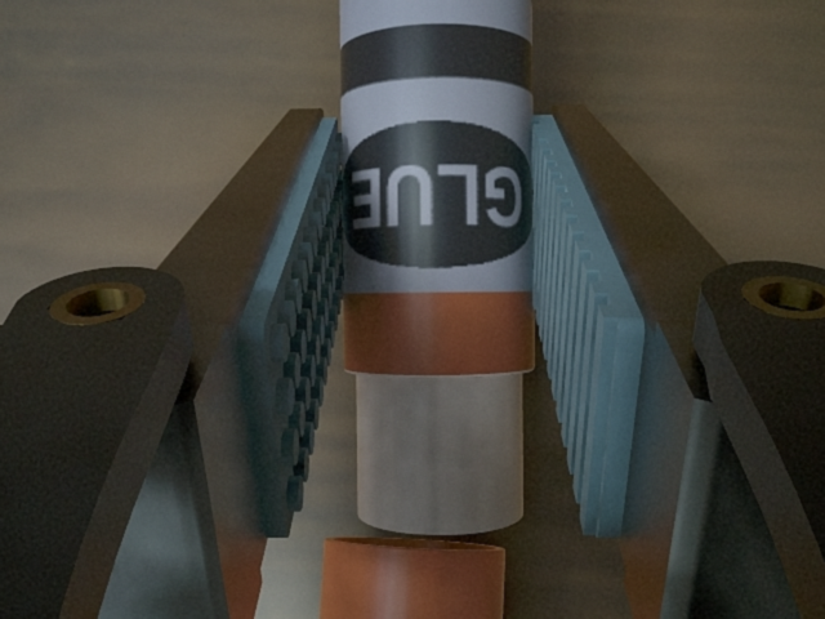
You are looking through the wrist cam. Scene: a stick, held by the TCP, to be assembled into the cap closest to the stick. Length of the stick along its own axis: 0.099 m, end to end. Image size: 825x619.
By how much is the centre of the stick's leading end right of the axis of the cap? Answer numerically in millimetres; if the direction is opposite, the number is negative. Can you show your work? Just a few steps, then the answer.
Leading end at (440, 512), cap at (414, 543)
Gap along the axis ≈ 4.6 mm
Pushed straight in, it lands at (438, 547)
Its miss has a component of 24.0 px right
Scale that way ≈ 7.1 px/mm
Offset = 24.0 / 7.1 = 3.4 mm
=> 3.4
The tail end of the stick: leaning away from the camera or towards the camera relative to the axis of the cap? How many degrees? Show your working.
If it were straight, the stick would be seen about 89° from end-on
It's seen about 76° from end-on
Its tail end leans 89 - 76 = 13° towards the camera, so its leading end points away from the camera
=> towards, 13°
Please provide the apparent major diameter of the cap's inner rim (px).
161 px
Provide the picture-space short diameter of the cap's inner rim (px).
8 px
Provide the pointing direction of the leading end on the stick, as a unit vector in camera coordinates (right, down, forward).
[0.01, 1.00, 0.02]
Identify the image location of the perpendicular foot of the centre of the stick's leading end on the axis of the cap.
(416, 510)
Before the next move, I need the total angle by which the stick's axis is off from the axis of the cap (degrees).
14°
